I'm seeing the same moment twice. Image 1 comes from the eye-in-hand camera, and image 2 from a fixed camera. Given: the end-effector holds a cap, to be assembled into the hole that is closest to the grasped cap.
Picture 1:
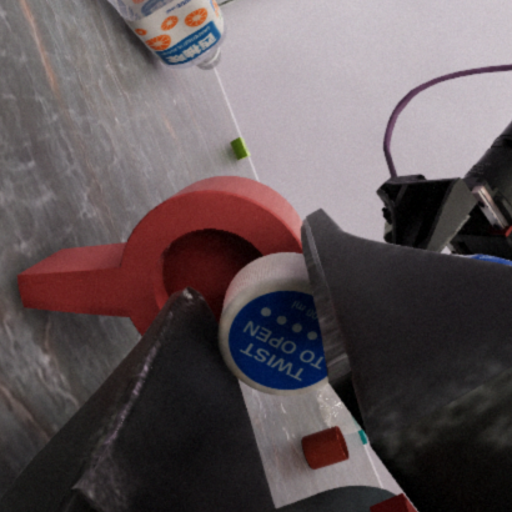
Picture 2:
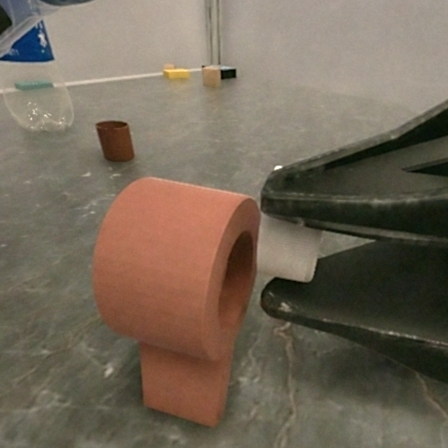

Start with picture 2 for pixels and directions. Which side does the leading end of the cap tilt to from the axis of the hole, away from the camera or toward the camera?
Toward
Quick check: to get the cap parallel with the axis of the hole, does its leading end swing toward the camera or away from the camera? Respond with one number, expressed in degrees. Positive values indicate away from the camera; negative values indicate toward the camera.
3
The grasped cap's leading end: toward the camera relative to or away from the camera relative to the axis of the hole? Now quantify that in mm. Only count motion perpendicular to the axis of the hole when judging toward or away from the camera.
0.7 mm toward
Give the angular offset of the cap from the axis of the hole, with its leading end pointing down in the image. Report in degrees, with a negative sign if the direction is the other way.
2
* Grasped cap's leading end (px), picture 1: (287, 311)
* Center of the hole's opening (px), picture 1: (213, 289)
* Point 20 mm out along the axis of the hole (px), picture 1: (197, 320)
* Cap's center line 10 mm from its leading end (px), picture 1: (286, 330)
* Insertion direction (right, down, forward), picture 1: [0.04, -0.10, 0.99]
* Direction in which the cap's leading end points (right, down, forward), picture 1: [0.02, -0.16, 0.99]
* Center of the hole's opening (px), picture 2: (237, 281)
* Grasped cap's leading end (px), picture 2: (269, 222)
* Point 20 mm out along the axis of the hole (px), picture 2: (300, 296)
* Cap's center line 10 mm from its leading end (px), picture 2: (302, 228)
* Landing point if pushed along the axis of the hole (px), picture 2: (249, 218)
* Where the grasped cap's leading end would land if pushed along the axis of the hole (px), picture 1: (287, 302)
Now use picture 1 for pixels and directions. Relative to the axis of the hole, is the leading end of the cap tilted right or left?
Left
